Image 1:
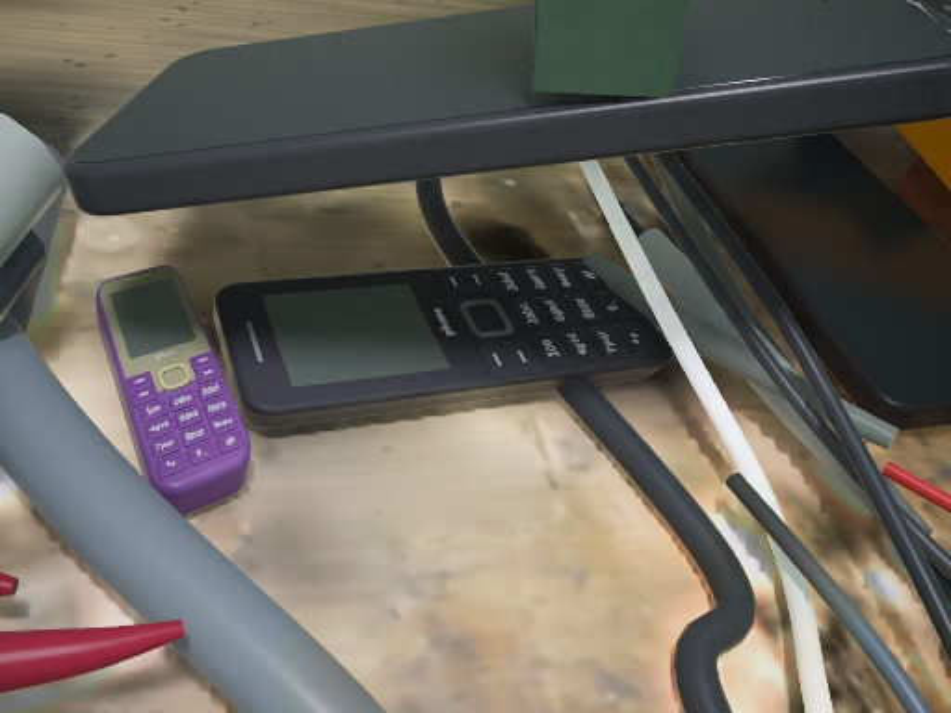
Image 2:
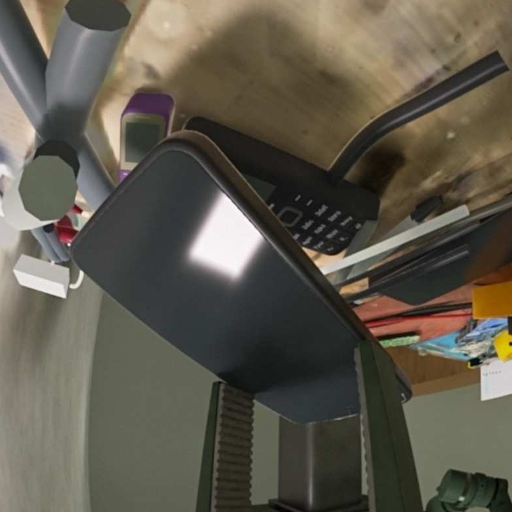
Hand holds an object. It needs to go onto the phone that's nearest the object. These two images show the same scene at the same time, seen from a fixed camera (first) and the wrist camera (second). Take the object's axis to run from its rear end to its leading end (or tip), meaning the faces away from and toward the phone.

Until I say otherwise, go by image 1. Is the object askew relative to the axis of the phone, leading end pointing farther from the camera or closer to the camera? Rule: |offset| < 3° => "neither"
Closer

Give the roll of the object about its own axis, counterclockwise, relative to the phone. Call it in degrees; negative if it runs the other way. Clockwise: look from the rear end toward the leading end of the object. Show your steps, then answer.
Across its leading end, its midline runs from [138, 147] to [915, 49]
Matched to the phone, that would run from [108, 205] to [836, 13]
So it's rolled about 22° clockwise
Answer: -22

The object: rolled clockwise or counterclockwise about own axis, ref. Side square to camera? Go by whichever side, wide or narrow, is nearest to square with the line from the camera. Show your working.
Across its leading end, its midline runs from [138, 147] to [915, 49]
Square to the camera, that would run from [129, 156] to [904, 41]
So it's rolled about 4° clockwise
Answer: Clockwise

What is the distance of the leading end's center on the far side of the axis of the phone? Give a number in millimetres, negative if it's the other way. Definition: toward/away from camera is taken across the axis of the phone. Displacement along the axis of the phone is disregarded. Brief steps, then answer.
Image 1: leading end at [504, 100], phone at [442, 320]
Image 2: leading end at [267, 332], phone at [268, 209]
Let g be the gap along the axis, d the offset away from image 1's camera, and s the offset to the right in image 1
s ≈ 3.8 mm
In image 1 it looks 48.0 mm out along the axis: 0.76 g + 0.65 d - 0.01 s = 48.0
In image 2 it looks 51.3 mm out along the axis: 0.77 g - 0.39 d + 0.5 s = 51.3
Solving: g = 63.8 mm, d = -0.7 mm
Answer: -0.7

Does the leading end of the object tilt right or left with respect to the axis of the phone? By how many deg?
Right, 19°

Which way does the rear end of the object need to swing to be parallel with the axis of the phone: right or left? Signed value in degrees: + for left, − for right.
-19
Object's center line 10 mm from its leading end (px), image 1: [498, 53]
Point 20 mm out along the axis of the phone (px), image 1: [454, 259]
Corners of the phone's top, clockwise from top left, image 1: [217, 281], [588, 254], [658, 357], [245, 409]
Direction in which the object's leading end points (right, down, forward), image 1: [0.14, 0.81, 0.57]
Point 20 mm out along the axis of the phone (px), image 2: [266, 242]
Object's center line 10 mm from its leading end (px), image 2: [264, 351]
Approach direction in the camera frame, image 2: [0.01, -0.85, 0.53]
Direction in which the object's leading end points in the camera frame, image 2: [0.11, -0.62, 0.78]
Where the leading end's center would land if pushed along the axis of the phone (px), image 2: [272, 213]
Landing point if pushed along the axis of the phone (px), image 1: [456, 324]
